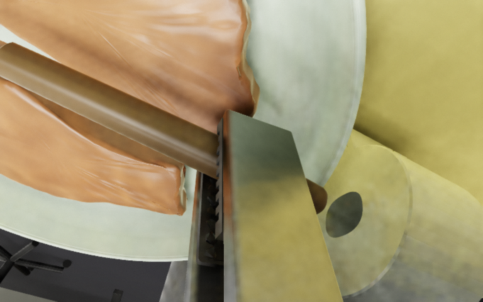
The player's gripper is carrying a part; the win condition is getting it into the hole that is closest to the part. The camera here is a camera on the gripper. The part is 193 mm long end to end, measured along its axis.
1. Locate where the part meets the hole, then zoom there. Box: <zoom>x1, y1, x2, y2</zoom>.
<zoom>180, 42, 440, 302</zoom>
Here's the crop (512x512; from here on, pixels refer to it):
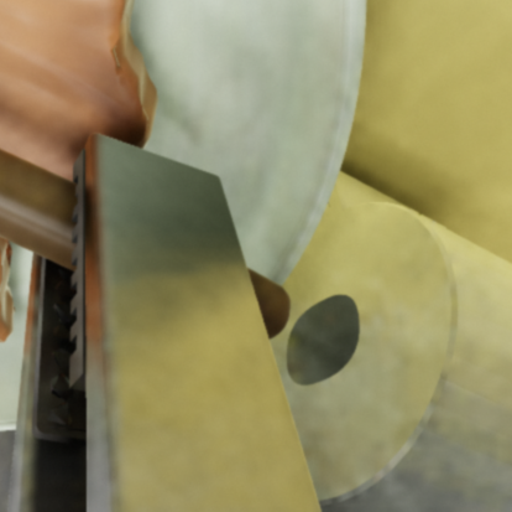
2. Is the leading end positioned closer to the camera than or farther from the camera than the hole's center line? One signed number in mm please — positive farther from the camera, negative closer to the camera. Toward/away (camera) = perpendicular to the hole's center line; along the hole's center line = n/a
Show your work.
Leading end at (275, 321), hole at (320, 339)
Gap along the axis ≈ 8.4 mm
Pushed straight in, it lands at (314, 338)
Its miss has a component of 6.3 px farther from the camera
Scale that way ≈ 3.52 px/mm
Offset = 6.3 / 3.52 = 1.8 mm
=> 1.8
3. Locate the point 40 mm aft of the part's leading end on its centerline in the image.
(68, 226)
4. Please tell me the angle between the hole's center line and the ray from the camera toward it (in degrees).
55°
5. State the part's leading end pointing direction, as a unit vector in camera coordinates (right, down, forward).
[0.88, 0.41, 0.22]
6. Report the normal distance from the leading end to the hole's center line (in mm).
1.8 mm
